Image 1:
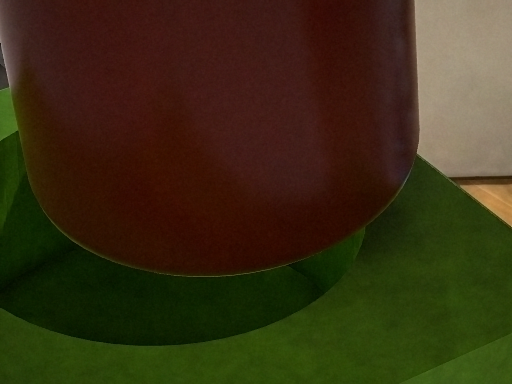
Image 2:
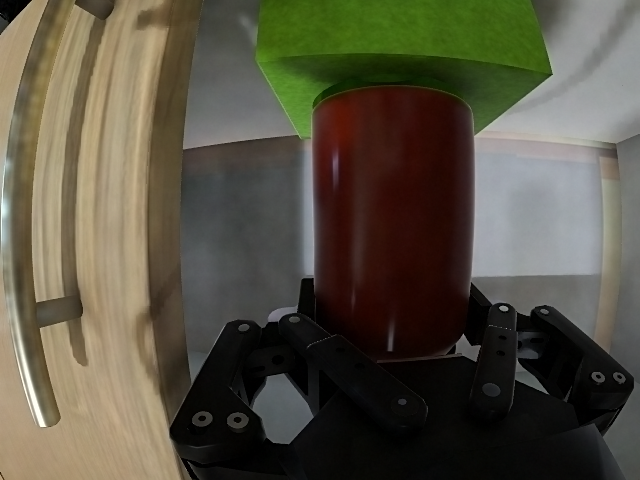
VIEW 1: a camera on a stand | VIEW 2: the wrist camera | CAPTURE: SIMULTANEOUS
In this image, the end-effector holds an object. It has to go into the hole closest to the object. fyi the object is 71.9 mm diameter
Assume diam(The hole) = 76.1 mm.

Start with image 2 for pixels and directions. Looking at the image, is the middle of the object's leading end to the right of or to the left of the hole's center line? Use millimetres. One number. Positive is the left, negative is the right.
-1.3
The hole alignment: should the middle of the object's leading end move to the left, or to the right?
Left
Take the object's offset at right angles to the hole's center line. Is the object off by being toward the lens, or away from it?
Toward the lens, 15.2 mm.
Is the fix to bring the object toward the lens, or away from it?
Away from the lens, 15.2 mm.
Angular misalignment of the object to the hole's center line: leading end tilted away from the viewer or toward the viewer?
Toward
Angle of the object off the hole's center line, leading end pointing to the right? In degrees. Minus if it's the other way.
1
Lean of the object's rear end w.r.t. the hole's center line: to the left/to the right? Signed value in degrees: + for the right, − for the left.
-1
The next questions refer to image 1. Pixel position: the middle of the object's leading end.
(224, 158)
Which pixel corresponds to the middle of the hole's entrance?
(156, 211)
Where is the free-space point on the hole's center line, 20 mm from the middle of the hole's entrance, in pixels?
(155, 119)
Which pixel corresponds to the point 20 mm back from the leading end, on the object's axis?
(213, 70)
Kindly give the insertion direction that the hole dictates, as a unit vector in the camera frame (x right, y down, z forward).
[-0.01, 0.82, 0.58]
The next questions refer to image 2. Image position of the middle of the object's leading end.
(391, 107)
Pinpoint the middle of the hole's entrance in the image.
(389, 108)
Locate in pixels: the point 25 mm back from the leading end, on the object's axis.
(393, 162)
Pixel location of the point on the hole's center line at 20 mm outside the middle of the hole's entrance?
(391, 146)
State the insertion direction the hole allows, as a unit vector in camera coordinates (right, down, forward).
[0.00, -1.00, -0.03]
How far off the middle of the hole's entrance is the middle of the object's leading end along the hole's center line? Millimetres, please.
5.6 mm
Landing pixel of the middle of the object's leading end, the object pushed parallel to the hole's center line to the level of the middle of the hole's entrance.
(391, 96)
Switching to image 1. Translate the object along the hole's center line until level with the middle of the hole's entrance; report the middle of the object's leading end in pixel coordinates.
(224, 183)
